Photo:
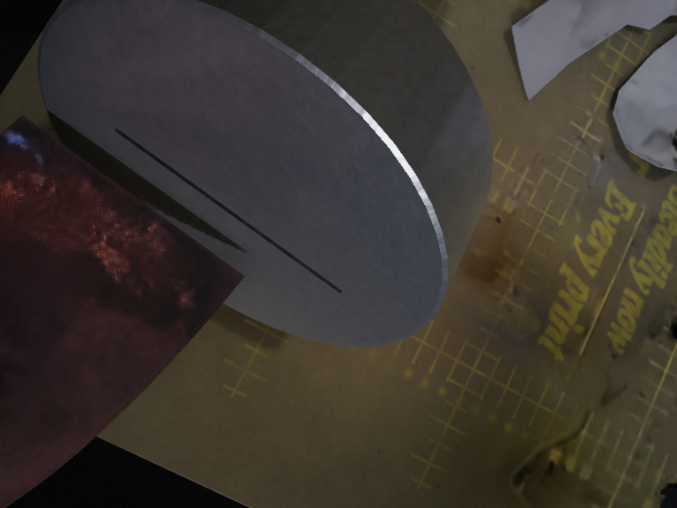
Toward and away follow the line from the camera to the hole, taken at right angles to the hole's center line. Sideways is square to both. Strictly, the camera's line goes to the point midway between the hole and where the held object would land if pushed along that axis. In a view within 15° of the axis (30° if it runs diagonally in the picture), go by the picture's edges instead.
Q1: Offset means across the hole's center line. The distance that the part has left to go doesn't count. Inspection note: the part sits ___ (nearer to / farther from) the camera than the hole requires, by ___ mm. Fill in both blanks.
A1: Farther from, 17.3 mm
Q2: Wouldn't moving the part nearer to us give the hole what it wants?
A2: Yes
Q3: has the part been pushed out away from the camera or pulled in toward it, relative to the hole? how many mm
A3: pushed out away from the camera, 17.3 mm
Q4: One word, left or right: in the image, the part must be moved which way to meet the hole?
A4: right
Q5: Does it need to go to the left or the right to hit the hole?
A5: right
